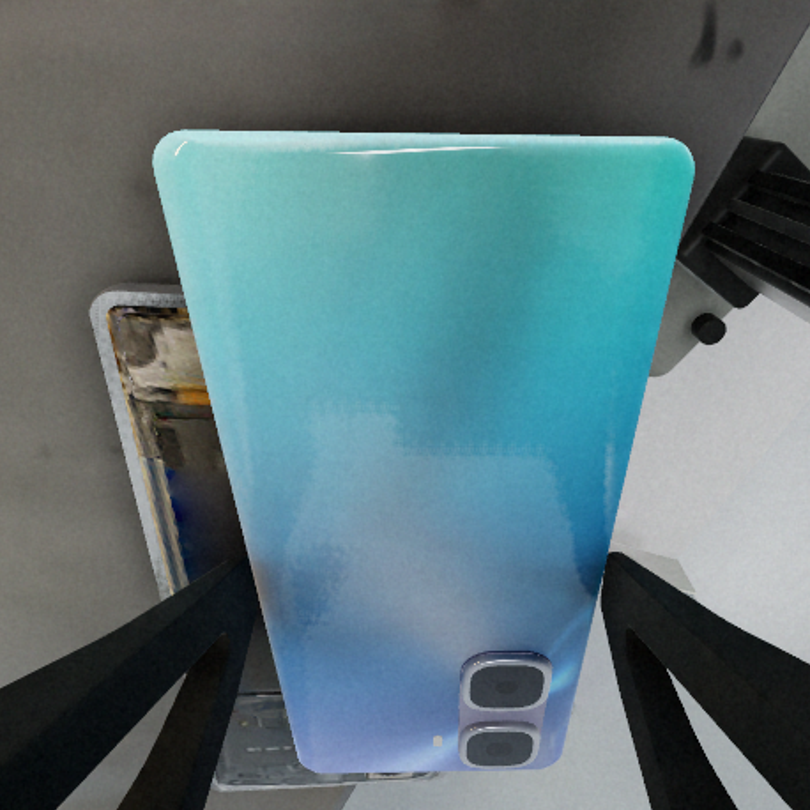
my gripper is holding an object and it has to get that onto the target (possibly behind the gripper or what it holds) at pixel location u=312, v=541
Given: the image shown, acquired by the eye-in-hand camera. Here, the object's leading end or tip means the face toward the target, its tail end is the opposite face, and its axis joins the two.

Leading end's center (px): (429, 564)
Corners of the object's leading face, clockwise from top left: (144, 129), (702, 137), (559, 762), (300, 767)
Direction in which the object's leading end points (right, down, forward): [-0.02, -0.51, 0.86]
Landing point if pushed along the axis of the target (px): (428, 538)

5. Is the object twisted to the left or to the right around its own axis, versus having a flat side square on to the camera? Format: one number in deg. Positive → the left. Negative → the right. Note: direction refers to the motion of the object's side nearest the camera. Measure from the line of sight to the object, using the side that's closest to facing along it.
1

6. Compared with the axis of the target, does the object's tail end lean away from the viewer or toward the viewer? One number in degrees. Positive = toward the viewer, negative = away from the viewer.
-1

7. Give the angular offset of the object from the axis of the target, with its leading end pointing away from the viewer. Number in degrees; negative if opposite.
-1

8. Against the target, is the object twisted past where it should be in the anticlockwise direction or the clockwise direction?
anticlockwise

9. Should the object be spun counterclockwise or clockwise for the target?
Clockwise

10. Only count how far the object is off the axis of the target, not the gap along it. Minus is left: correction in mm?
-25 mm

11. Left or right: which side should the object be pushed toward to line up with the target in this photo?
left
